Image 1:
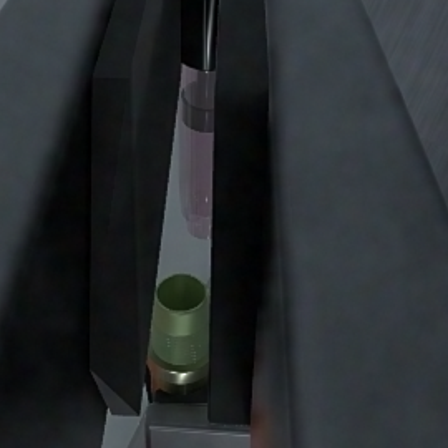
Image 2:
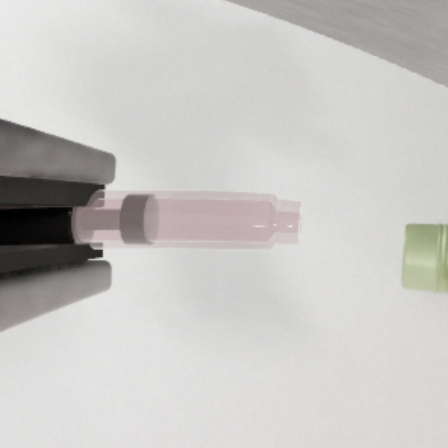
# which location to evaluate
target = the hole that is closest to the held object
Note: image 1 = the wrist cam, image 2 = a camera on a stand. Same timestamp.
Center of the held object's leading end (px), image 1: [205, 224]
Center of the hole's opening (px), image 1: [180, 292]
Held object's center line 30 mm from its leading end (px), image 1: [207, 49]
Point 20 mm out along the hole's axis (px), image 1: [180, 183]
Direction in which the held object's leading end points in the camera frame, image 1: [-0.02, 0.84, 0.54]
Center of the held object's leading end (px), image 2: [300, 223]
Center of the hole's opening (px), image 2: [403, 256]
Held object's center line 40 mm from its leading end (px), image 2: [19, 221]
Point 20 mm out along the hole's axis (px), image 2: [248, 248]
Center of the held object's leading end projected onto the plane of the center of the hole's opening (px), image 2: [405, 228]
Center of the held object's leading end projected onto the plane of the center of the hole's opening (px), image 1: [204, 294]
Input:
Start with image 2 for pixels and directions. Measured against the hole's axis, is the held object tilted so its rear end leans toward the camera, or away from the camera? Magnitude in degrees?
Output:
Toward, 6 degrees
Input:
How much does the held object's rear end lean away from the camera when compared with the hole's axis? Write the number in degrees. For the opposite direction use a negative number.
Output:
-6
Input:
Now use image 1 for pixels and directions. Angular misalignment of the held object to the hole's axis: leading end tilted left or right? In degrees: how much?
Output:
0 degrees
